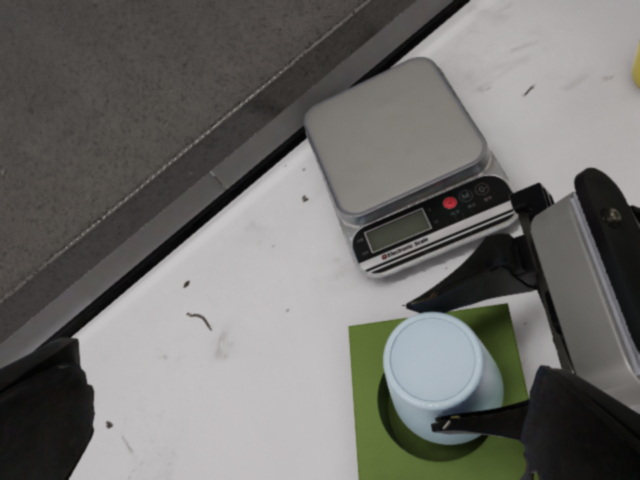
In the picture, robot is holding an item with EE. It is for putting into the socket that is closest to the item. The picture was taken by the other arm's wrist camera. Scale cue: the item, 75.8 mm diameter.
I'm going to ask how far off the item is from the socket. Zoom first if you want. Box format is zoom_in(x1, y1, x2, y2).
zoom_in(360, 230, 610, 480)
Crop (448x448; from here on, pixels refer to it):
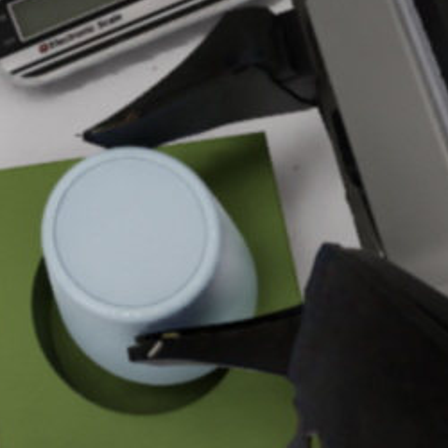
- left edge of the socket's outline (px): (31, 308)
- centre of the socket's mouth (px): (135, 302)

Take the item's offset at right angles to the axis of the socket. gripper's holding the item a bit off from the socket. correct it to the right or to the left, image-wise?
to the left

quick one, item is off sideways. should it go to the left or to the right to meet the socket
to the left
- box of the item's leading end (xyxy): [55, 186, 256, 385]
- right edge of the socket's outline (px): (245, 295)
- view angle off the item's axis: 12°
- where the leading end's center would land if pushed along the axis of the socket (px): (153, 281)

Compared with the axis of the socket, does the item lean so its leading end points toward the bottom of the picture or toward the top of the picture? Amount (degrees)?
0°
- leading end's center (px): (153, 281)

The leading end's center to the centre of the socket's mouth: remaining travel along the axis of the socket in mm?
Can't tell exactly from nearly end-on: probably 0 to 10 mm. A look from the side would help.
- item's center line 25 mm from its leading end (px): (146, 267)

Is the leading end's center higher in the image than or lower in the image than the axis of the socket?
higher
